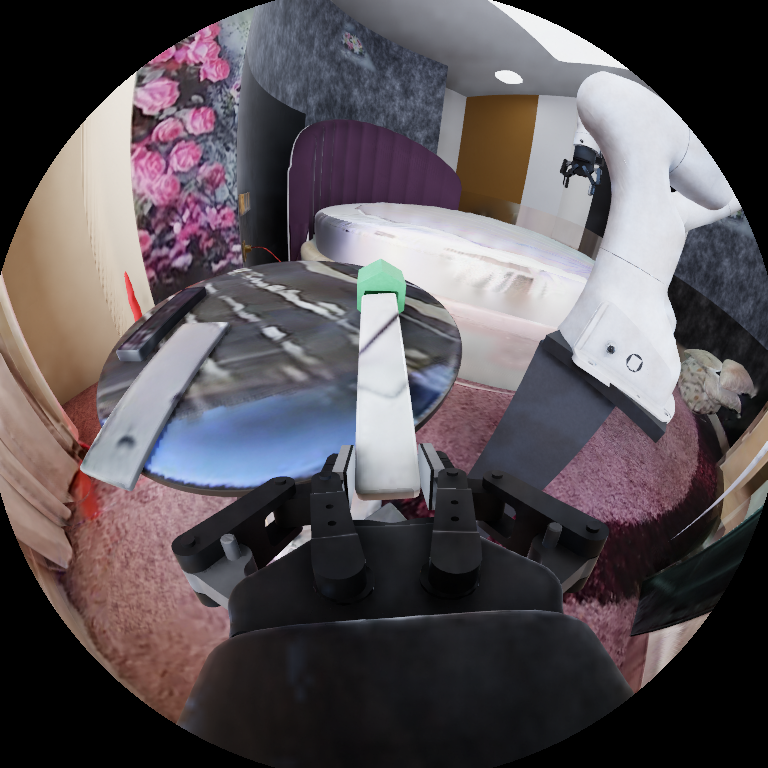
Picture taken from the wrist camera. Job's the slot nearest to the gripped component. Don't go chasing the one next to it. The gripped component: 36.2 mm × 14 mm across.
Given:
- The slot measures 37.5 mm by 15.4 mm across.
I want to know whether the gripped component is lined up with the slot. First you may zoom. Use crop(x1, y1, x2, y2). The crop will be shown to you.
crop(330, 280, 450, 400)
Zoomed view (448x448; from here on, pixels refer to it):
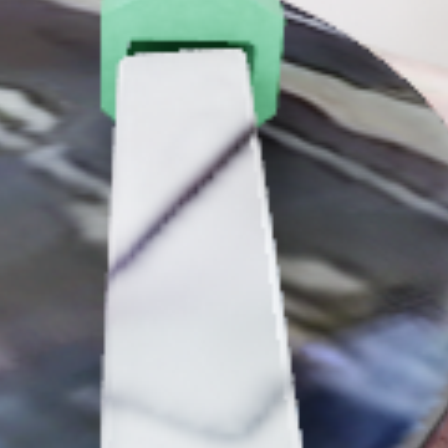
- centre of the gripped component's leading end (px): (183, 69)
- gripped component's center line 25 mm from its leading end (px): (185, 113)
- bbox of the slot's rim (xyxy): [126, 39, 256, 89]
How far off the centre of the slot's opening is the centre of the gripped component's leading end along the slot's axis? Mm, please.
Unclear from this far: about 0 to 29 mm. A closer look would help.
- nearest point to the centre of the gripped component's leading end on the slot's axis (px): (191, 69)
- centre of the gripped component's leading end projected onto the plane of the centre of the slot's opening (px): (182, 64)
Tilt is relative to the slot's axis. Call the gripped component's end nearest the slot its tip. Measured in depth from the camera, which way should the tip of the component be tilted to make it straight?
Away from the camera
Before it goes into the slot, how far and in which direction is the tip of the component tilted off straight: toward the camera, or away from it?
5° toward the camera
